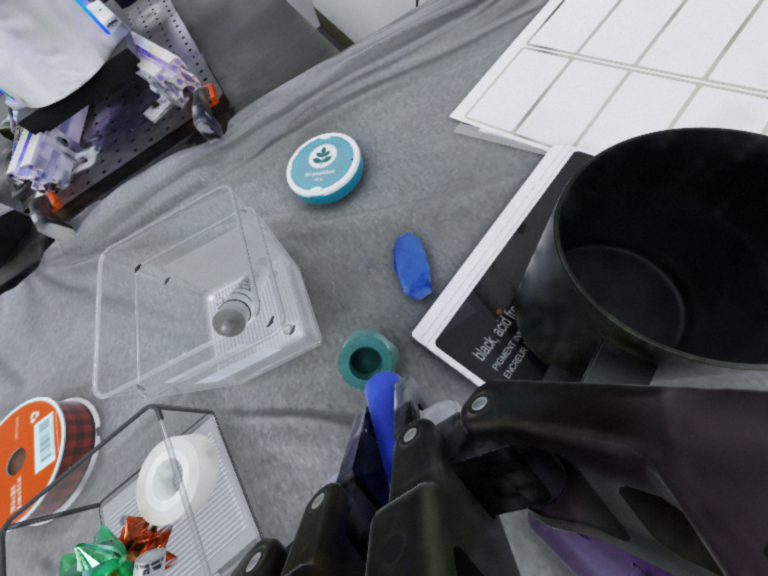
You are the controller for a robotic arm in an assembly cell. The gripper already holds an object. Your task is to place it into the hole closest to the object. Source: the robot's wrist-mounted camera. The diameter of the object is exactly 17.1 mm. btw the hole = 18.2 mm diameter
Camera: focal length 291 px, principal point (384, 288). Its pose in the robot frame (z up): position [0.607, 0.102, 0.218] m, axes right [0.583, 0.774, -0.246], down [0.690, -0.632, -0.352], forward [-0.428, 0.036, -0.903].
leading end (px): (383, 387)
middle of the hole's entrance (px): (365, 363)
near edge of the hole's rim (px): (364, 346)
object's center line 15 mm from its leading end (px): (392, 414)
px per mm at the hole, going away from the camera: 1.8
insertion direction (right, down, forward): [-0.05, -0.01, 1.00]
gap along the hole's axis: 34 mm
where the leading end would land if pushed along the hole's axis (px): (380, 365)
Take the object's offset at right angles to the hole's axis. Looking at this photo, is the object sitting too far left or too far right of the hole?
It's sitting too far right.
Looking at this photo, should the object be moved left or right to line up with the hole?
It should be moved left.
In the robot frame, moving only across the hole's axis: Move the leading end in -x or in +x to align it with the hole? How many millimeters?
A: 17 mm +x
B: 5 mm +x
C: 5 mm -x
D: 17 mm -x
C
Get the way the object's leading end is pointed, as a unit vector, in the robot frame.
[-0.78, 0.10, -0.62]
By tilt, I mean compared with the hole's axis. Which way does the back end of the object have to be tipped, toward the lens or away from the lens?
Toward the lens
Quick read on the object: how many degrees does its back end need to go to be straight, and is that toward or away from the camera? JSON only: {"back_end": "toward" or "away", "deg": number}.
{"back_end": "toward", "deg": 23}
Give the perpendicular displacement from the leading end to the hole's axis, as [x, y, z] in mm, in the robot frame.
[-5.4, -5.6, 2.8]
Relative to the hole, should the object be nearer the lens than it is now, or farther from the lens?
Nearer
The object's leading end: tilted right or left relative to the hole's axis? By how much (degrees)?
left, 9 degrees
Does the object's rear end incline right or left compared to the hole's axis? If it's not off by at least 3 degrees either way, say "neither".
right
